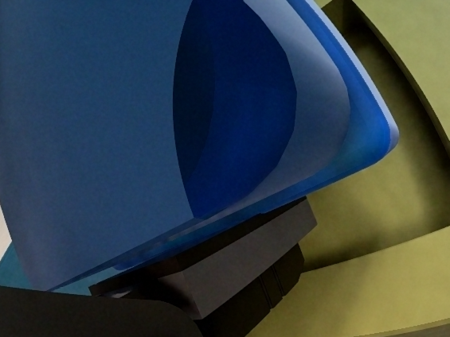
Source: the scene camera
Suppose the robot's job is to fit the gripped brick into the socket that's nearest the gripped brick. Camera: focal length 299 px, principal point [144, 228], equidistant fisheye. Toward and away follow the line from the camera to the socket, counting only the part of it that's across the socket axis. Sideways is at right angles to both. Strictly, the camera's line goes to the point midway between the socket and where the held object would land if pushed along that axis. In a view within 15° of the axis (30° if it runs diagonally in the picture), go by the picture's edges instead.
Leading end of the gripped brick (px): [225, 87]
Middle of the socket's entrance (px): [296, 134]
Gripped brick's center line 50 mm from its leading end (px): [26, 80]
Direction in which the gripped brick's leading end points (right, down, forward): [0.76, -0.27, 0.59]
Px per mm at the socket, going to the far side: 3.1
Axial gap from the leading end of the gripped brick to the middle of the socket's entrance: 14.9 mm
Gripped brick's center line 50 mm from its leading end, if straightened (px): [29, 1]
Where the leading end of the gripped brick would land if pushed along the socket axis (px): [261, 110]
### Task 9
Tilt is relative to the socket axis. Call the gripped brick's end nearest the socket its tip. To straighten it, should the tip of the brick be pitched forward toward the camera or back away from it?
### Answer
The tip should be pitched forward toward the camera.
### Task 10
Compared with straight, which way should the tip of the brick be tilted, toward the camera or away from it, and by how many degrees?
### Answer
Toward the camera, 22°
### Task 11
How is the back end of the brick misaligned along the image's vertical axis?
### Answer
Tilted down
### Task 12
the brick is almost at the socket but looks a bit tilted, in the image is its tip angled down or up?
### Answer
its tip is angled up.
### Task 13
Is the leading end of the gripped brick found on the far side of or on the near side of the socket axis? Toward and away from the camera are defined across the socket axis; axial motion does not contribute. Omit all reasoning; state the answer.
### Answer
Far side
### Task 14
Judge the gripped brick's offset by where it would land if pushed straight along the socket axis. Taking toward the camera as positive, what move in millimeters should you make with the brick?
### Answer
15.5 mm
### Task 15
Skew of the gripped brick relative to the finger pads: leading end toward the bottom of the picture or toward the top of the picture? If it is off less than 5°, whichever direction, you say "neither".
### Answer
neither
